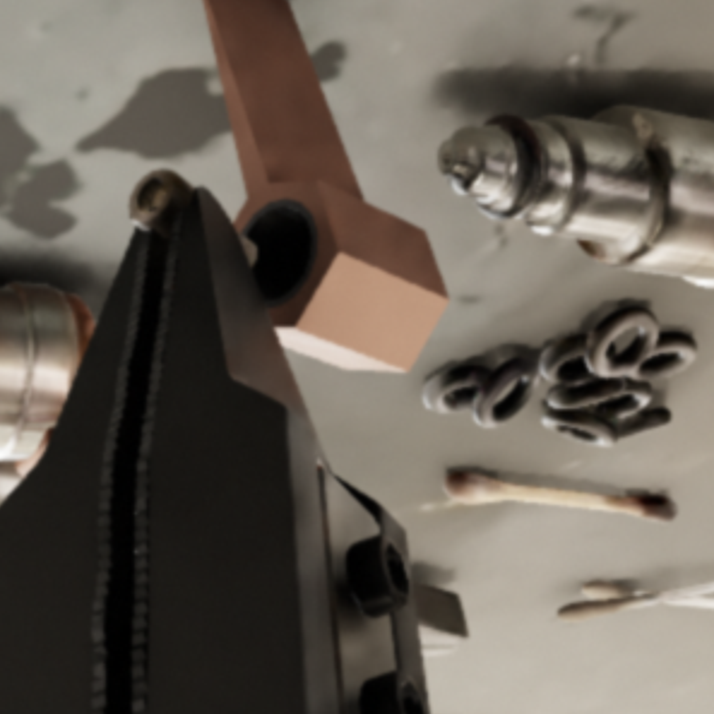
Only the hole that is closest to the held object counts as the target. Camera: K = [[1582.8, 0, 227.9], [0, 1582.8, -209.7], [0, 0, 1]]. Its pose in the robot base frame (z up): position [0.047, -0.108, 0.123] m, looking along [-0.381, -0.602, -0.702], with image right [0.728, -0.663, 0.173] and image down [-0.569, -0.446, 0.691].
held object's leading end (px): [246, 260]
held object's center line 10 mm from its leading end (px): [183, 217]
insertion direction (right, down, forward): [0.66, 0.45, 0.60]
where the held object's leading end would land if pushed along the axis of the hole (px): [262, 267]
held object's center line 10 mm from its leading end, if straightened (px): [179, 233]
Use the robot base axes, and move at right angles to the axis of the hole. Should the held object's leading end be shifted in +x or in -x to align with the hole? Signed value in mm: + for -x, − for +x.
-1.9
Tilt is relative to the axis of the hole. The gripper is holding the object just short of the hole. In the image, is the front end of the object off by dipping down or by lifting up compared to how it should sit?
down
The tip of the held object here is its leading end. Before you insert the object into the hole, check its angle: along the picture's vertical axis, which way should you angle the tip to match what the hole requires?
Up
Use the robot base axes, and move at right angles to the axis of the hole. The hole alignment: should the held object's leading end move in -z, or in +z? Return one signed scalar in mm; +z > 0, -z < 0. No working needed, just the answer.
-0.6
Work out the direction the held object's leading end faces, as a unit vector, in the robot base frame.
[-0.08, -0.99, 0.13]
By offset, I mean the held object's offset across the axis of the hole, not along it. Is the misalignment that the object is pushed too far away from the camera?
Yes
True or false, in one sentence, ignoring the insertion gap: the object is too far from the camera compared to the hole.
True, it is too far from the camera.
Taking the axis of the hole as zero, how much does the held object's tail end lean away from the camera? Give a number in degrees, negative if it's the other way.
1.7
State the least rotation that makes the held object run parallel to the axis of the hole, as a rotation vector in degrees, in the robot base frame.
[8, 0, 5]
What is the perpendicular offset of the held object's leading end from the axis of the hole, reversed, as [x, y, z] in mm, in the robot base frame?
[1.9, 0.0, -0.6]
